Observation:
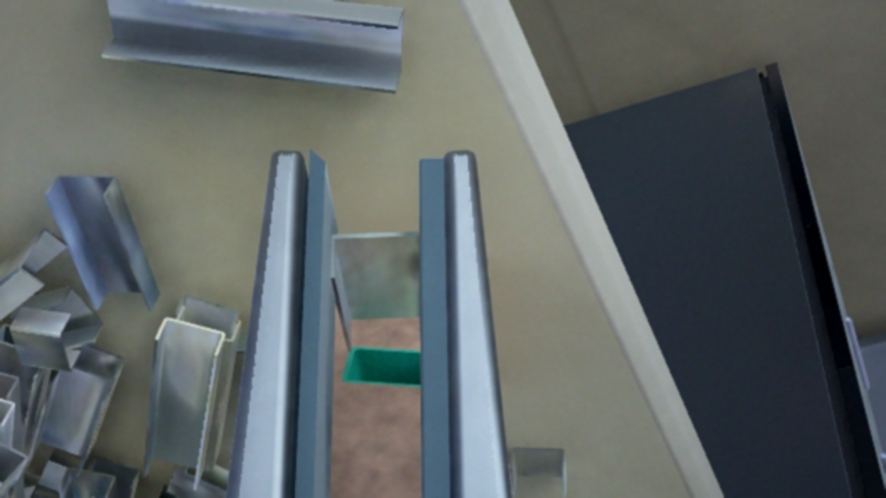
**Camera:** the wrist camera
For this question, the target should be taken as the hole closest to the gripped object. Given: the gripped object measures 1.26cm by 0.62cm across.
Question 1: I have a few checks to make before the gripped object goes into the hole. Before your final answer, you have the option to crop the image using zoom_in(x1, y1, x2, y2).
zoom_in(110, 38, 570, 498)
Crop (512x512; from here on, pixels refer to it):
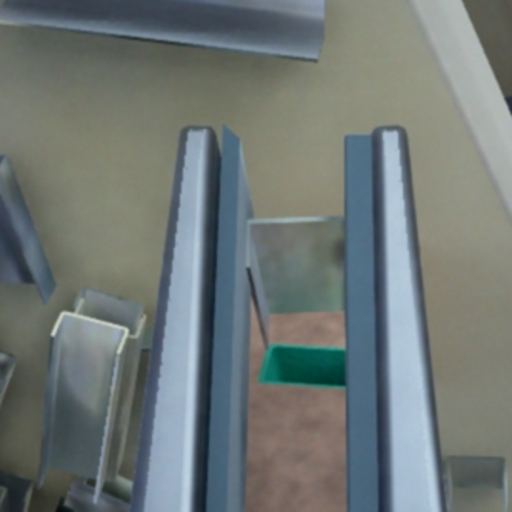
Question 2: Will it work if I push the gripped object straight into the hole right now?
No. Tilt the gripped object's back end 26° away from the viewer, pivoting on its leading end. Twist it 10° clockwise, as seen from its back end. Move the gripped object 2.9 mm away from the viewer. Then push it straight in.
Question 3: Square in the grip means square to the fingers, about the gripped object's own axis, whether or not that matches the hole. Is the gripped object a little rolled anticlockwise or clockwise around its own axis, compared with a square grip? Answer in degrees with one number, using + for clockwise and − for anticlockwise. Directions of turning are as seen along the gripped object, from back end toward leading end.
-2
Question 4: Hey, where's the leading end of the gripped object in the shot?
(307,328)
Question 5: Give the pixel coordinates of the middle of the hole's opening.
(310,366)
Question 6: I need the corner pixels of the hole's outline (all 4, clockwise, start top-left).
(272,346), (356,351), (350,386), (263,380)
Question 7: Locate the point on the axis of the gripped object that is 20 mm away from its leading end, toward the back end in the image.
(302,283)
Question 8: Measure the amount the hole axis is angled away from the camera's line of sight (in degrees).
42°
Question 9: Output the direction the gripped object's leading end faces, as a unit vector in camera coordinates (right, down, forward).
[-0.02, 0.38, 0.93]
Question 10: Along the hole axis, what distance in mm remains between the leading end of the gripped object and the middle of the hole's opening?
11.7 mm
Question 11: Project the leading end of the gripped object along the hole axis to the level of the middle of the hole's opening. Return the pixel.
(313,379)
